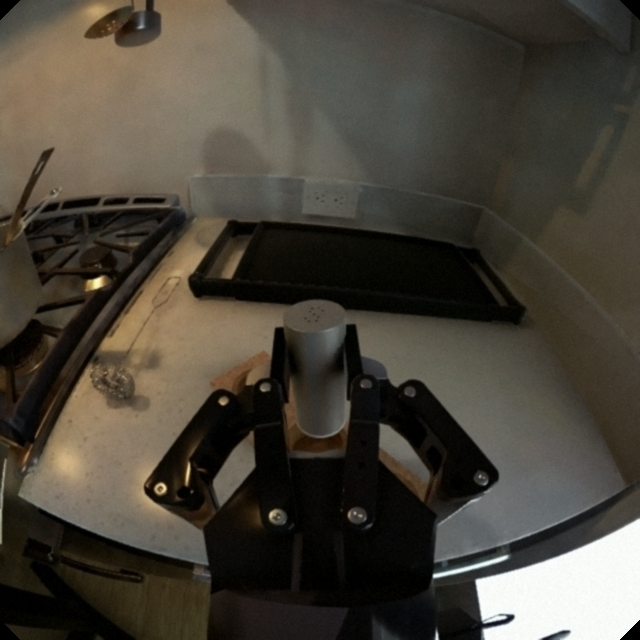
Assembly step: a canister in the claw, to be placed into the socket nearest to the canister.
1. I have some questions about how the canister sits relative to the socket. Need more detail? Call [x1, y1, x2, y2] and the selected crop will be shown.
[180, 260, 440, 520]
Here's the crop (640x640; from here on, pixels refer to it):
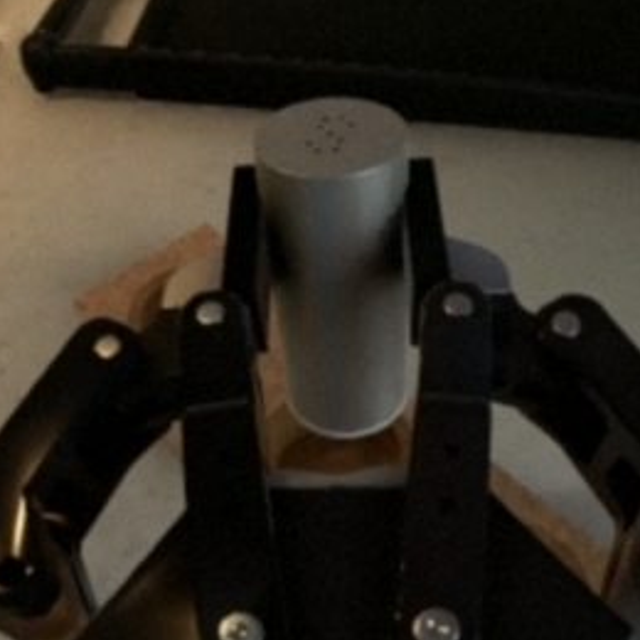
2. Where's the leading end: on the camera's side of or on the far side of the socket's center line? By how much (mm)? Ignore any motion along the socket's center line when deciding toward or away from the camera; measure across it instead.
far side, 2 mm
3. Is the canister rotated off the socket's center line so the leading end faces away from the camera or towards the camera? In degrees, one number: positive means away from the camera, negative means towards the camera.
-7
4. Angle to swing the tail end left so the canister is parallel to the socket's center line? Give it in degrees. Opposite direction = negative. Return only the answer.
-9
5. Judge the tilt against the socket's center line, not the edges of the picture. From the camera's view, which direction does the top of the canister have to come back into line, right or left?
Right
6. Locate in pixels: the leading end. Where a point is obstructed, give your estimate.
(346,390)
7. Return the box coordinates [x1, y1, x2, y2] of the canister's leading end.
[286, 346, 408, 438]
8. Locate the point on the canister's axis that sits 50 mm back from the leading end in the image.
(337,248)
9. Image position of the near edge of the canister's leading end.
(336,438)
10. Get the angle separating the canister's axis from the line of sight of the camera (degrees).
40°
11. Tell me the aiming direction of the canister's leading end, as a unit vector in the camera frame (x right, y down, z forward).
[0.05, 0.85, 0.52]
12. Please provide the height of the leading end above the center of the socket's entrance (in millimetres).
32 mm
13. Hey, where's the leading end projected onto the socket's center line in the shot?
(349,397)
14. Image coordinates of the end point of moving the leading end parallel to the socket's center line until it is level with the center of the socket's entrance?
(336,444)
